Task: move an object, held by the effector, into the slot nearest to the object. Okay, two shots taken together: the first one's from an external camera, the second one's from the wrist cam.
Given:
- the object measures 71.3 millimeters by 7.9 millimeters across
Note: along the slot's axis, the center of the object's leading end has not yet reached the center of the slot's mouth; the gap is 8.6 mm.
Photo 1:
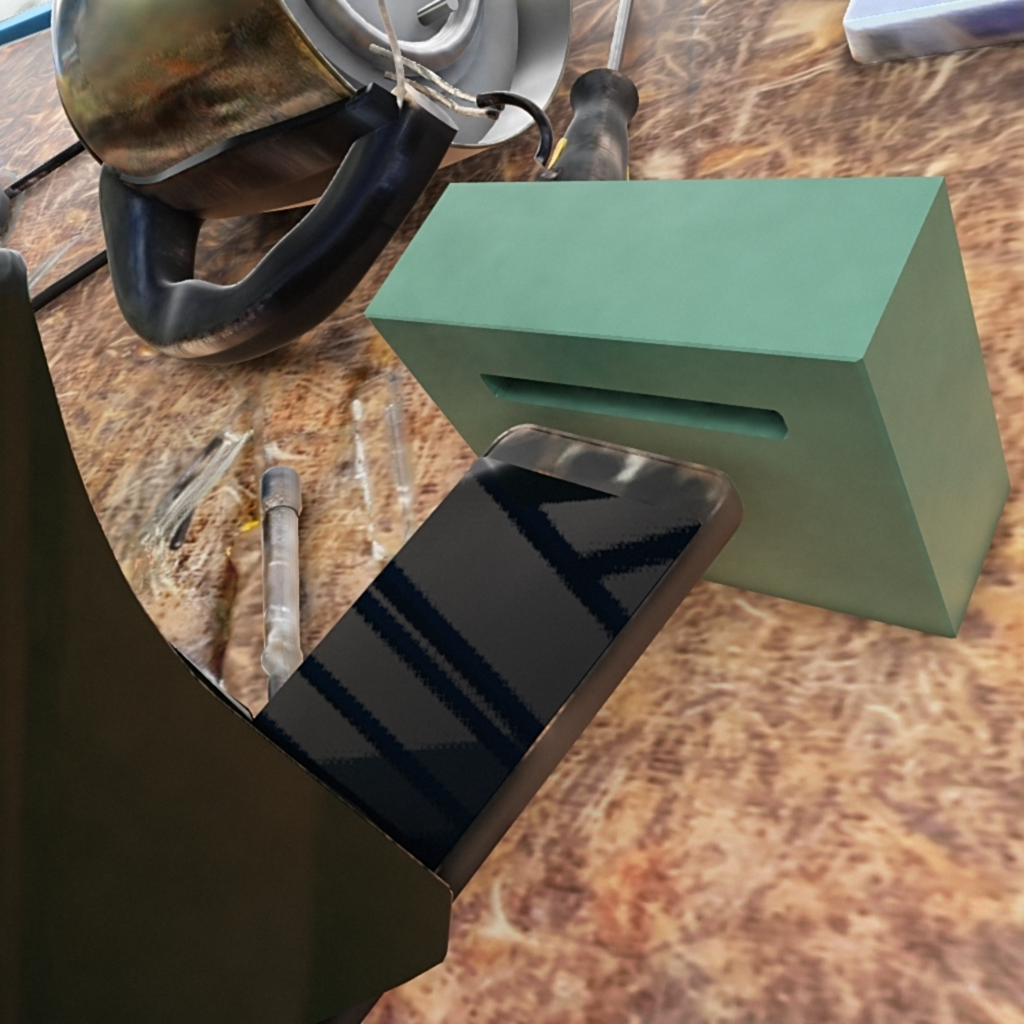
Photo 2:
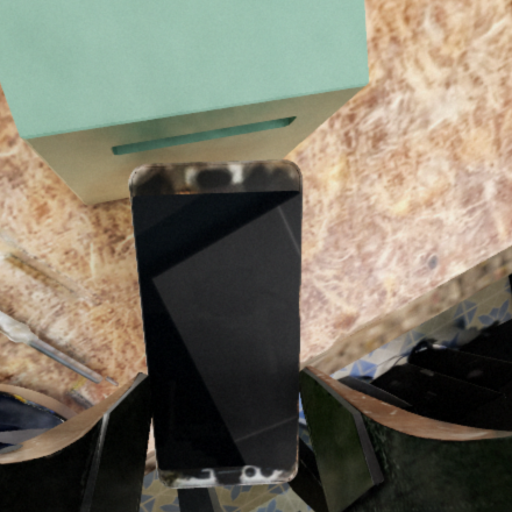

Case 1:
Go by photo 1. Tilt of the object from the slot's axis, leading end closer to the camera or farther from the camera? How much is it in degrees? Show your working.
If it were straight, the object would be seen about 64° from end-on
It's seen about 69° from end-on
Its rear end leans 69 - 64 = 5° farther from the camera, so its leading end points closer to the camera
Answer: 5 degrees closer
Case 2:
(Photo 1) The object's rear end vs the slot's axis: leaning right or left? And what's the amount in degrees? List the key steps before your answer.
Leading end at (624, 454)
50 mm back along its center line: (469, 643)
If it were straight, that would be at (511, 667)
The difference has a component of 49.1 px left
At about 5.29 px/mm, that's 49.1 / 5.29 = 9.3 mm
Its rear end leans asin(9.3 / 50) = 11° that way, so its leading end points right
Answer: 11 degrees left
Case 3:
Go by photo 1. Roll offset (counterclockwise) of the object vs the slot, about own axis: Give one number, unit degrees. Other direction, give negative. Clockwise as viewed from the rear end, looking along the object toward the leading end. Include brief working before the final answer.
Across its leading end, its midline runs from (615, 442) to (632, 466)
Matched to the slot, that would run from (618, 442) to (630, 465)
So it's rolled about 11° counterclockwise
Answer: +11
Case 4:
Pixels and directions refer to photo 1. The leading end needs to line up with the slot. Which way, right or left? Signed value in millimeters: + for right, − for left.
-5.1
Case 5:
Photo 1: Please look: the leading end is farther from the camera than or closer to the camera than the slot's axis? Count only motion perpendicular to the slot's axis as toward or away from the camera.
farther
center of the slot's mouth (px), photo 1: (622, 404)
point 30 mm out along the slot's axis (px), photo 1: (557, 525)
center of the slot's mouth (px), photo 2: (206, 135)
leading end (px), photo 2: (215, 164)
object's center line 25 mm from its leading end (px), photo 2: (218, 229)
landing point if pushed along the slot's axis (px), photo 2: (210, 139)
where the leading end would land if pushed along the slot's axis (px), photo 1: (641, 420)
